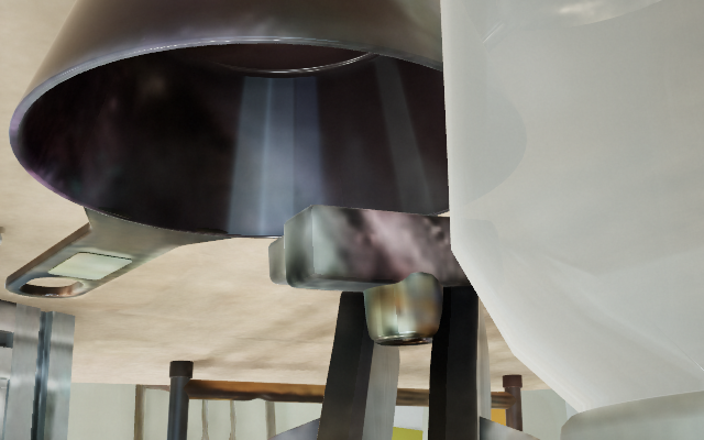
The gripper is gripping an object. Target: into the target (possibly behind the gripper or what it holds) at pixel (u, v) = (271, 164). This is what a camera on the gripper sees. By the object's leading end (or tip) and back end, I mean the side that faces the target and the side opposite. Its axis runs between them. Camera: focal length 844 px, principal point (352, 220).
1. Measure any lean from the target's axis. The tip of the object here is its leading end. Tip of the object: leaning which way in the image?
Left

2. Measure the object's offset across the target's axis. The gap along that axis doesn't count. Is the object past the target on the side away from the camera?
No

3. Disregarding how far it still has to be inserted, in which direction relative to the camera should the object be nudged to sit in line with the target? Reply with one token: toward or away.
away

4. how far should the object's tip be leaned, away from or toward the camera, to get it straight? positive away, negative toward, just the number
+3°

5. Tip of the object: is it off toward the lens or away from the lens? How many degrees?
Toward the lens, 3°

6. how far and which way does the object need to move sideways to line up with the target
19 mm left

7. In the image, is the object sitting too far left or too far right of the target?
Right

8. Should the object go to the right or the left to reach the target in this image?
The left
